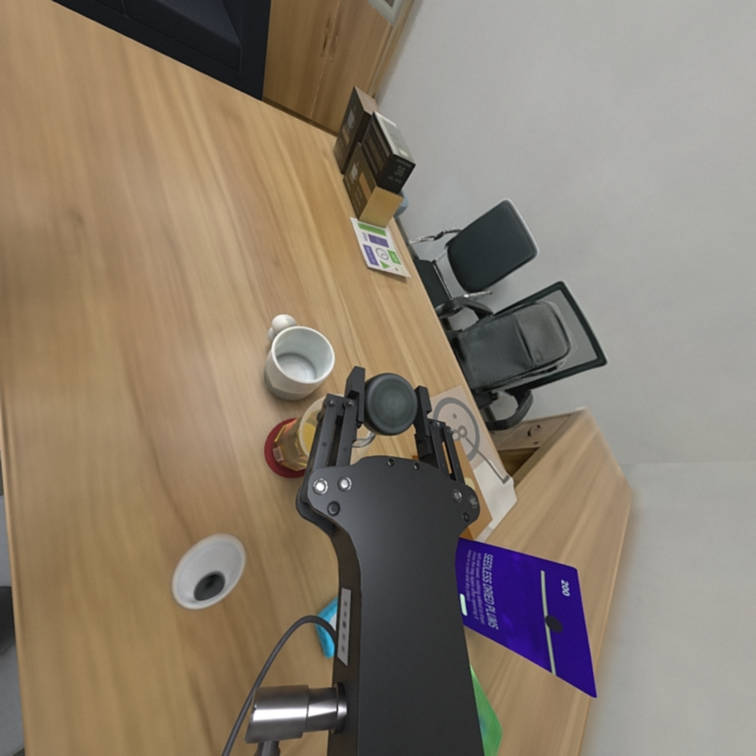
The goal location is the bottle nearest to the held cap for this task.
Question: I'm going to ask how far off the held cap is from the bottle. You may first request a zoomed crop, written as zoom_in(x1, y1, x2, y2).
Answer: zoom_in(300, 340, 430, 470)
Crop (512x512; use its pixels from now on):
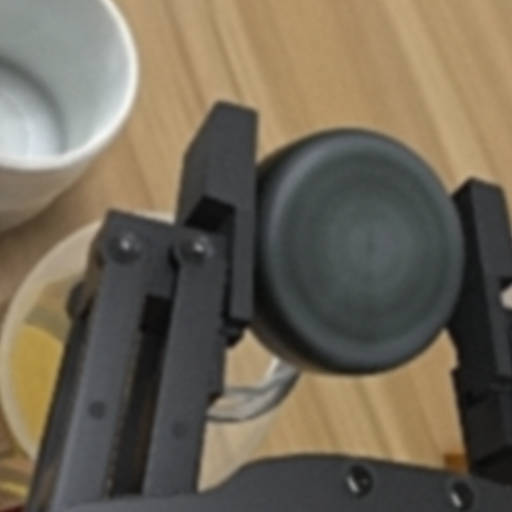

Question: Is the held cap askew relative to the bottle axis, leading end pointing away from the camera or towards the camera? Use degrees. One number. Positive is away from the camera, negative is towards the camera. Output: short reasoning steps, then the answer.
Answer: If it were straight, the held cap would be seen about 36° from end-on
It's seen about 28° from end-on
Its tail end leans 36 - 28 = 8° towards the camera, so its leading end points away from the camera
So: +8

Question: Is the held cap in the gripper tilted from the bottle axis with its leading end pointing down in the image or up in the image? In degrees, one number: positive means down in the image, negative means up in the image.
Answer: -6

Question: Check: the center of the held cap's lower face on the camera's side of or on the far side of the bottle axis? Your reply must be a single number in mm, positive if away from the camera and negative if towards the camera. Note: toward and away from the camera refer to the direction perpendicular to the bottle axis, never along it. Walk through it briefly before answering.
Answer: Leading end at (333, 253), bottle at (245, 307)
Gap along the axis ≈ 37.2 mm
Pushed straight on, it lands at (236, 296)
Its miss has a component of 3.4 px towards the camera
Scale that way ≈ 4.25 px/mm
Offset = 3.4 / 4.25 = 0.8 mm
So: -0.8
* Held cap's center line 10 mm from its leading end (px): (361, 248)
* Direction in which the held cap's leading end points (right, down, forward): [-0.44, 0.19, 0.88]
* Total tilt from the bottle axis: 10°
